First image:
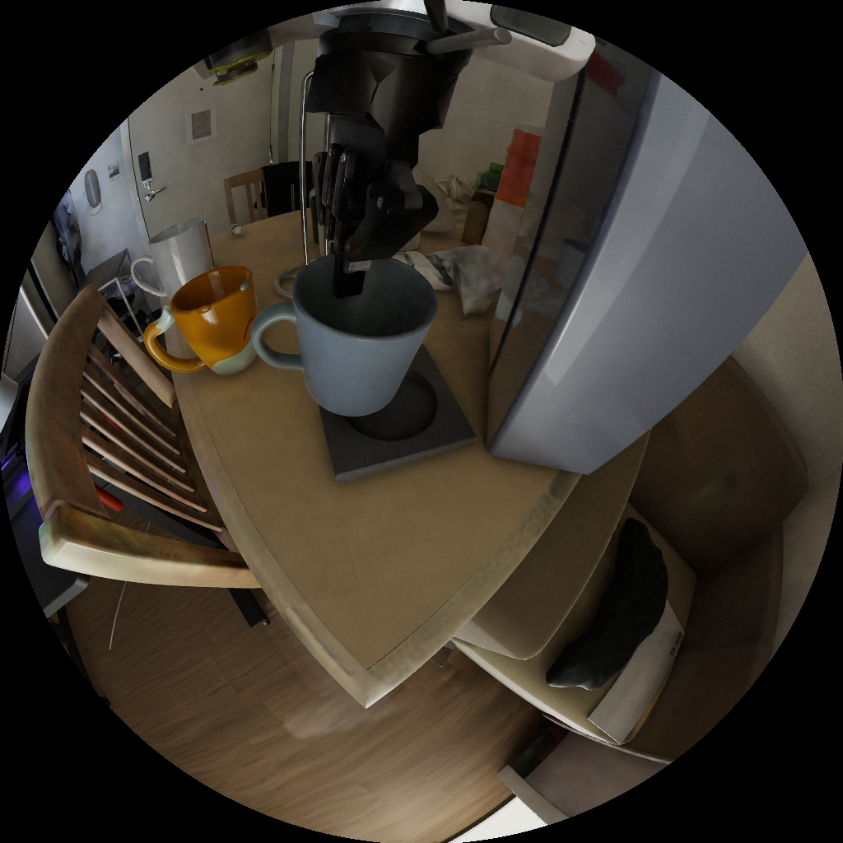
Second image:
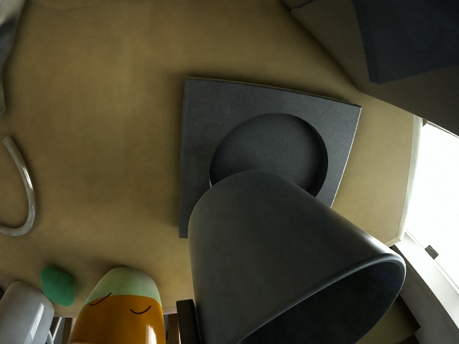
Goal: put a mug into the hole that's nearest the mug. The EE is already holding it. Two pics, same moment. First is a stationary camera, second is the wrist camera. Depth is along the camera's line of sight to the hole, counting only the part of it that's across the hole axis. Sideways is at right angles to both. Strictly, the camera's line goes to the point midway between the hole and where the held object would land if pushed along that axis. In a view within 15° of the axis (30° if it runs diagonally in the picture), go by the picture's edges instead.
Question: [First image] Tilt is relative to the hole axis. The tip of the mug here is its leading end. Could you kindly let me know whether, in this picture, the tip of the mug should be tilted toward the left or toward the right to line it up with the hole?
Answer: The tip should be tilted toward the right.
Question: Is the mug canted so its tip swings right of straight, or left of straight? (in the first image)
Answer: Left
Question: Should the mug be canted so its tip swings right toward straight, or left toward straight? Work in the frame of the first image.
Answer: Right
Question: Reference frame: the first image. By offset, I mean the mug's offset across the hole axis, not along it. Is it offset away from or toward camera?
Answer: Away
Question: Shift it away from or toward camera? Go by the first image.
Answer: Toward
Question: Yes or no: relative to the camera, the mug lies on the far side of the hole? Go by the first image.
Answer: Yes
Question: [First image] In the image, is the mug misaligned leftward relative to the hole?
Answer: Yes
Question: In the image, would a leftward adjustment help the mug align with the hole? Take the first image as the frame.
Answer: No
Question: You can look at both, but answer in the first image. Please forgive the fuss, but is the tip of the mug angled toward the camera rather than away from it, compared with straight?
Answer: No
